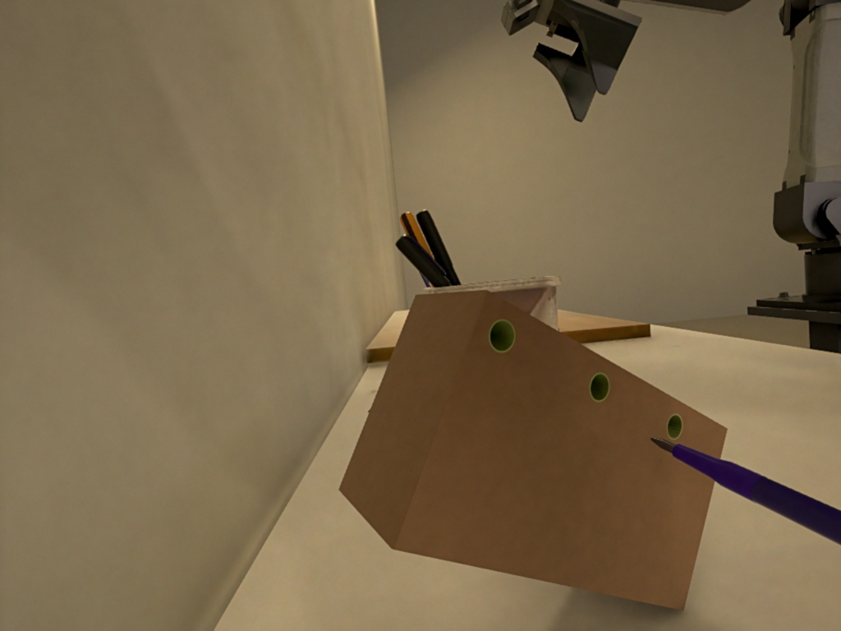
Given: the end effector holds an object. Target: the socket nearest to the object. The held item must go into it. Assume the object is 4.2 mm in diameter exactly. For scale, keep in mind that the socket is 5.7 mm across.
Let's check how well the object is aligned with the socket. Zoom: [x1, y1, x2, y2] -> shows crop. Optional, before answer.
[531, 270, 841, 580]
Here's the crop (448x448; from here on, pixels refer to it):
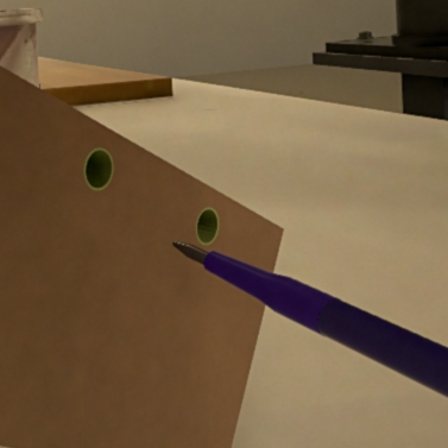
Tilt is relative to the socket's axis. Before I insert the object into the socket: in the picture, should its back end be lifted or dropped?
Lifted
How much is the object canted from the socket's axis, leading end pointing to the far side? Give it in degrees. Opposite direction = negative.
6
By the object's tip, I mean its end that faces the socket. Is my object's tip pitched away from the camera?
Yes.
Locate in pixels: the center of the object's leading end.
[174, 243]
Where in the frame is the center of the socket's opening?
[98, 169]
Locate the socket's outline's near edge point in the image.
[85, 165]
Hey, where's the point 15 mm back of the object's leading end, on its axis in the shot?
[288, 297]
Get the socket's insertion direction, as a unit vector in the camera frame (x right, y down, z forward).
[-0.47, -0.01, 0.88]
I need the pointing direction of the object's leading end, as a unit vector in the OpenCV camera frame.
[-0.34, -0.13, 0.93]
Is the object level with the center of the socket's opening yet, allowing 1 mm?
No
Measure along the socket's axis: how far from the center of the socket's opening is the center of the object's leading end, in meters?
0.013 m
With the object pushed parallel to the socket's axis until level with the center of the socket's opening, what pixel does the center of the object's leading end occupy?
[91, 221]
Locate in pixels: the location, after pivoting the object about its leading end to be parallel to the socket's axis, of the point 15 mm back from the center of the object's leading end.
[301, 277]
